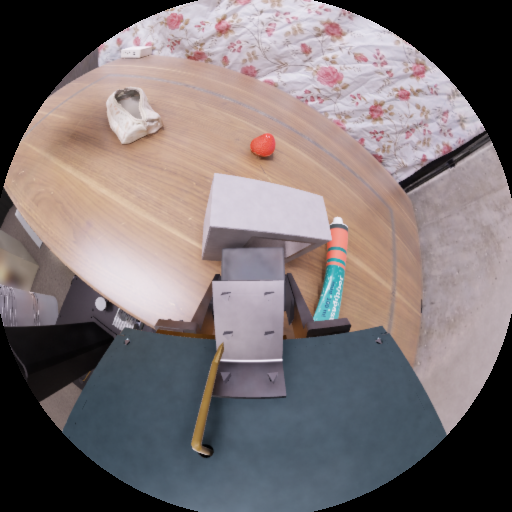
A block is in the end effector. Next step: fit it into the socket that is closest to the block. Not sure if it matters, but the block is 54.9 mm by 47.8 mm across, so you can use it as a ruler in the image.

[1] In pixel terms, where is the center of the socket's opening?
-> [273, 249]

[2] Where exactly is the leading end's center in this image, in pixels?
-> [253, 254]

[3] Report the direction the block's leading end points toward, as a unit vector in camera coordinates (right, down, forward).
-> [-0.02, -0.97, 0.26]

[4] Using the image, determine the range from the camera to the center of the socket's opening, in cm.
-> 17.8 cm

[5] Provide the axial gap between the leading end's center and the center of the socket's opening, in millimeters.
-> 2.7

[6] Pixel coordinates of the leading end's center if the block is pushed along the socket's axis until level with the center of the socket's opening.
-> [253, 251]

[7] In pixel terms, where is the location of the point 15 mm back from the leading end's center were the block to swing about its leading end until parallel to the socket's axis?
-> [253, 269]

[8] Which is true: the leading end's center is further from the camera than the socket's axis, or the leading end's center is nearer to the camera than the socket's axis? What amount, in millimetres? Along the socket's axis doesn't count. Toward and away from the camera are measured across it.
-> Can't tell exactly from this view: somewhere between 5.0 mm nearer and 9.0 mm further. I'd look again from closer, or from another side.

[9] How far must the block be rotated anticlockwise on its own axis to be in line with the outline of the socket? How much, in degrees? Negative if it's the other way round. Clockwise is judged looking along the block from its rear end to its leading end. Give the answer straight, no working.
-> -20.3

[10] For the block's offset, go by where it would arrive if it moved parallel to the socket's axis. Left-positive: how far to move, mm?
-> -20.7 mm
